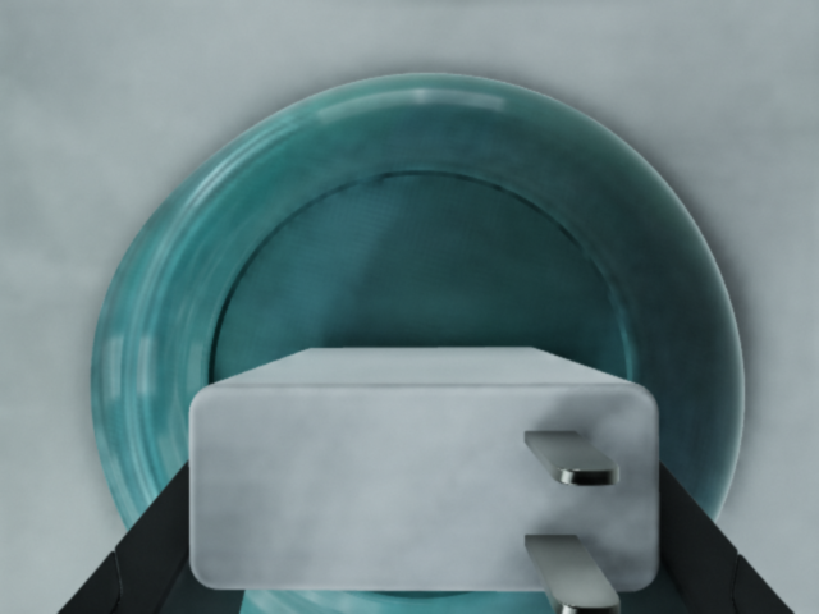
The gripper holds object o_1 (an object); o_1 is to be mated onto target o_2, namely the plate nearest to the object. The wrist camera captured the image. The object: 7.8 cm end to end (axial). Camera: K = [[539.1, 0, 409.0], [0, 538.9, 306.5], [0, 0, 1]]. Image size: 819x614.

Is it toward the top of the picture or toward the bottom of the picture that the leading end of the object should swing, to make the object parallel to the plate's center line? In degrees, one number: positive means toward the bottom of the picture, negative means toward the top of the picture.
5.4
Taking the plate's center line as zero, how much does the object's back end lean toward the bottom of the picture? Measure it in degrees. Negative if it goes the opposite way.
5.4
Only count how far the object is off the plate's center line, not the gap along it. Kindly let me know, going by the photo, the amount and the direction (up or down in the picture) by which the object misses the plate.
Down, 6.0 mm
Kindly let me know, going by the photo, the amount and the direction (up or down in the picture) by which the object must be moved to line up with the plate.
Up, 6.0 mm
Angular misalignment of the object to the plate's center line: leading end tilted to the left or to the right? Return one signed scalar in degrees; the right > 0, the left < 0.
-0.8
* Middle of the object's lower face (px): (421, 401)
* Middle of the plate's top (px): (421, 375)
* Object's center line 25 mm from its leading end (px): (421, 424)
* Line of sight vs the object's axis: 9.8°
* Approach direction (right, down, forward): [0.04, 0.10, 0.99]
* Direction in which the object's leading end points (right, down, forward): [0.02, 0.00, 1.00]
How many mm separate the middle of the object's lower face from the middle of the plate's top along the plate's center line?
Unclear from nearly end-on: roughly 0 to 12 mm. A side view would settle it.
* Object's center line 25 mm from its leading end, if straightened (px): (419, 411)
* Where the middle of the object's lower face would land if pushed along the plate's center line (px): (421, 400)
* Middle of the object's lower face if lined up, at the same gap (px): (421, 376)
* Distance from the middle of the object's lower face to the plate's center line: 6.0 mm
